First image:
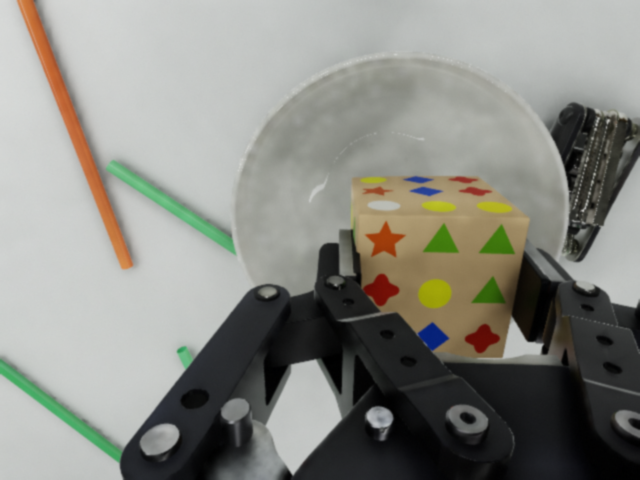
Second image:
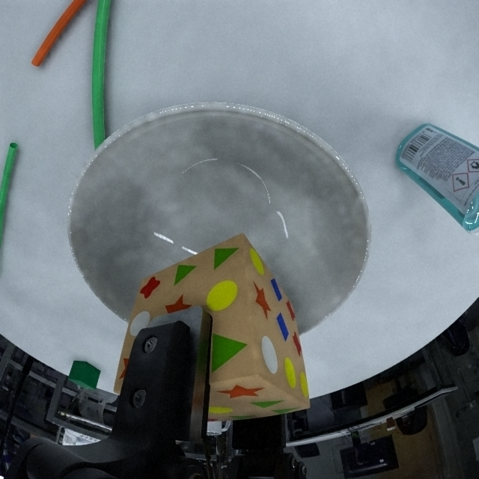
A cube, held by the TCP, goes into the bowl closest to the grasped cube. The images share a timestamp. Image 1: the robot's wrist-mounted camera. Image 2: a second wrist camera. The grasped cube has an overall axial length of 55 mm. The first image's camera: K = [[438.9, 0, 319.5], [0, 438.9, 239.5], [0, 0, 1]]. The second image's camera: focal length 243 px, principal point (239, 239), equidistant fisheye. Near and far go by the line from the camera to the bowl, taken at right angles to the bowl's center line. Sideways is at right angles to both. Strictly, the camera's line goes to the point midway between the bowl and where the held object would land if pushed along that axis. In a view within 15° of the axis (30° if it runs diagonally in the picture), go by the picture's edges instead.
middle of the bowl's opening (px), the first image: (395, 231)
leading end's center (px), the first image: (410, 234)
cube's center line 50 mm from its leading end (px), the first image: (432, 285)
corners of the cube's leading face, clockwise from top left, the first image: (351, 175), (478, 175), (464, 287), (350, 286)
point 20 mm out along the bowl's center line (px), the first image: (400, 248)
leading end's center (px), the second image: (220, 293)
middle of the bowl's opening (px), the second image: (213, 278)
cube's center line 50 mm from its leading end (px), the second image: (218, 397)
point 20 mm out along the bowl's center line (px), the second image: (210, 313)
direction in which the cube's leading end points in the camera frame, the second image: [-0.03, -0.61, 0.79]
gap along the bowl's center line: 4.4 mm
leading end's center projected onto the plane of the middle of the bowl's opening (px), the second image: (221, 286)
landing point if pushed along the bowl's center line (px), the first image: (409, 230)

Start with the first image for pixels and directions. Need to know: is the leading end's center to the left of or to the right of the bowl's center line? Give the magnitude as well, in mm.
right, 6.2 mm

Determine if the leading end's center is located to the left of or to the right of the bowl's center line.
right

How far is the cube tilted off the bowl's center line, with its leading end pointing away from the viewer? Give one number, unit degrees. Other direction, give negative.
1.0
